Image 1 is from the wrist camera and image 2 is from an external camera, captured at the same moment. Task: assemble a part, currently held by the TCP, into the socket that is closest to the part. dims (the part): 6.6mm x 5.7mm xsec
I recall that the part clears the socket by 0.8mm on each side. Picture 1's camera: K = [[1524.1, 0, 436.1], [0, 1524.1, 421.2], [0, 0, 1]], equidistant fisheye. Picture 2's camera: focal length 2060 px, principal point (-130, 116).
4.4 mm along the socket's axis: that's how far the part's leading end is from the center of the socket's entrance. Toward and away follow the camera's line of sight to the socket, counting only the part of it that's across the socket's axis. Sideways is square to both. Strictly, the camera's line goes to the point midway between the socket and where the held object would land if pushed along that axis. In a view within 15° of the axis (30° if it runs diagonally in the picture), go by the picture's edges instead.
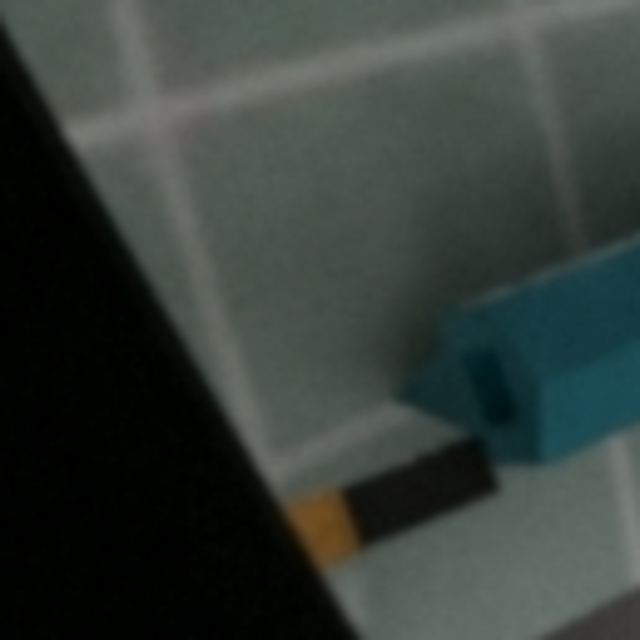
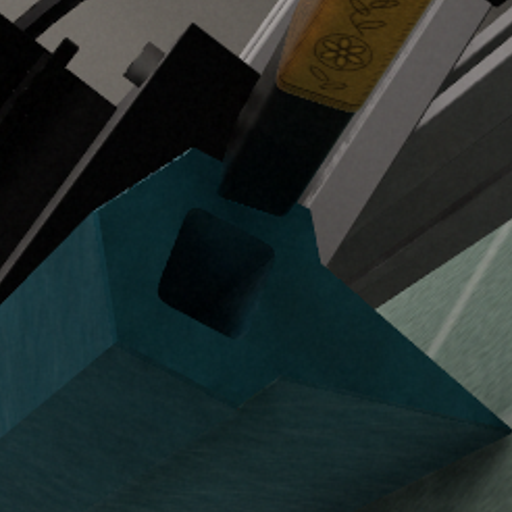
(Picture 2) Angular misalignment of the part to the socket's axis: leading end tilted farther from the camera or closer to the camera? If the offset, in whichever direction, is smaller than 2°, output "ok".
farther
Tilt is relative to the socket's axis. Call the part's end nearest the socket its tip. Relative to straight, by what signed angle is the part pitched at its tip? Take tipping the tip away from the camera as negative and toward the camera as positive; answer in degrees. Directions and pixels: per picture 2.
-8°
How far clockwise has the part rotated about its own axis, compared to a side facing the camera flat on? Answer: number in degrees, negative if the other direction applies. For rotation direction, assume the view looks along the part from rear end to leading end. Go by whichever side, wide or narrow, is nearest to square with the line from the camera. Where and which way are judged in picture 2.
-14
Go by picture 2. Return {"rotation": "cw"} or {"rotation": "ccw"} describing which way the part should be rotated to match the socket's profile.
{"rotation": "cw"}
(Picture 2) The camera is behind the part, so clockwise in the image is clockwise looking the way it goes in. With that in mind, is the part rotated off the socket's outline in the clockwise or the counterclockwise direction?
It's rotated off in the counterclockwise direction.
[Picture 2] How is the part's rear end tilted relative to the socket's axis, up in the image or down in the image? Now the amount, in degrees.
8° up
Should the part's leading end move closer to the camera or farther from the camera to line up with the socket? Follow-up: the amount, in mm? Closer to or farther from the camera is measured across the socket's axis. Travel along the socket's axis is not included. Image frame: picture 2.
5.4 mm closer
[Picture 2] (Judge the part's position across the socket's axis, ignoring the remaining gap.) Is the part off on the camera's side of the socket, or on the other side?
the other side
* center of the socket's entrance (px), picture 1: (490, 389)
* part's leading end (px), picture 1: (479, 465)
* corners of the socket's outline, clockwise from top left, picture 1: (460, 352), (494, 347), (522, 427), (487, 429)
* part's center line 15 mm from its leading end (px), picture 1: (359, 514)
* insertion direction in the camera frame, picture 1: [0.83, -0.36, 0.43]
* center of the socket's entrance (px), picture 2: (216, 273)
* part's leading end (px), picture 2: (259, 172)
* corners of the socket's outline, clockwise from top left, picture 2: (190, 202), (279, 249), (244, 345), (152, 297)
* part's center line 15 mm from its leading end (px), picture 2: (314, 79)
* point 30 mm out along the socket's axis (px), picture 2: (425, 103)
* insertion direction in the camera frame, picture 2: [-0.26, 0.40, 0.88]
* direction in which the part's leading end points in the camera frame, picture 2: [-0.07, 0.42, 0.90]
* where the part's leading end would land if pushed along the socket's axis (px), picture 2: (233, 195)
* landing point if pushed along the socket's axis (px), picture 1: (516, 448)
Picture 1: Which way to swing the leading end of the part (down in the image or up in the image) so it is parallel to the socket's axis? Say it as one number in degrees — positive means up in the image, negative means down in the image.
2
